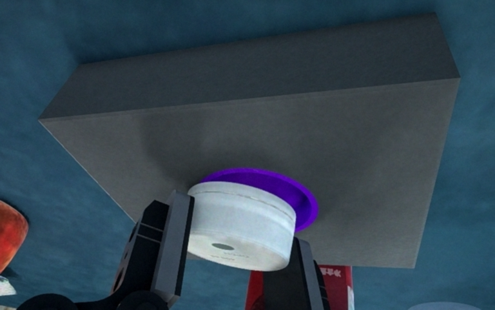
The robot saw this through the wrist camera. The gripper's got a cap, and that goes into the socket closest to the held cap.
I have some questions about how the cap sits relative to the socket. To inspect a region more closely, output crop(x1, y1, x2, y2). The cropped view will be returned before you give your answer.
crop(140, 70, 380, 310)
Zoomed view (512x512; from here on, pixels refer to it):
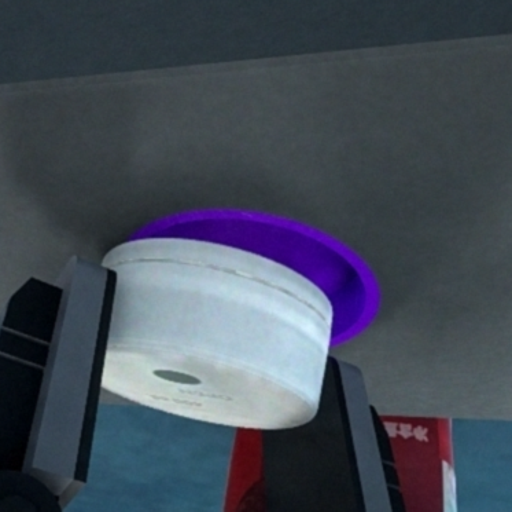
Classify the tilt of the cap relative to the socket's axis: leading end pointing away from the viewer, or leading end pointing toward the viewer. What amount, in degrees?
Toward, 10°
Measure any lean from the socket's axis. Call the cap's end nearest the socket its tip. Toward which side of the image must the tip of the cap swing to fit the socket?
Left
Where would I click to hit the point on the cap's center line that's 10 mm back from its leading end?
[203, 347]
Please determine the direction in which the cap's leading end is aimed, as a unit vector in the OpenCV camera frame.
[0.21, -0.85, 0.49]
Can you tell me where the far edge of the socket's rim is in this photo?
[235, 345]
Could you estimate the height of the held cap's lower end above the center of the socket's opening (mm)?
3.7 mm
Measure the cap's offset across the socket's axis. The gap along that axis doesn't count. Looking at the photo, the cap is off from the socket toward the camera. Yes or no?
Yes
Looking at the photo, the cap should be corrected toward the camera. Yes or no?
No
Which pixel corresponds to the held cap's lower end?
[216, 292]
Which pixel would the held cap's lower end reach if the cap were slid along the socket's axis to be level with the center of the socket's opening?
[219, 274]
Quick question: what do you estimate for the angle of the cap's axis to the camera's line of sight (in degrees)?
69°
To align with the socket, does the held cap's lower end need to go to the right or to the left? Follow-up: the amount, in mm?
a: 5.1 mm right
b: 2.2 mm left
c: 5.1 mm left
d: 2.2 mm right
a
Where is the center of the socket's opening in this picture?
[245, 291]
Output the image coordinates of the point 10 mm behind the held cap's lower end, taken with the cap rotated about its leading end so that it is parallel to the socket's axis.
[206, 344]
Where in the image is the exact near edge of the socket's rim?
[259, 221]
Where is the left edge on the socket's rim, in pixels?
[129, 270]
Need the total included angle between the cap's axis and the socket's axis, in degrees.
10°
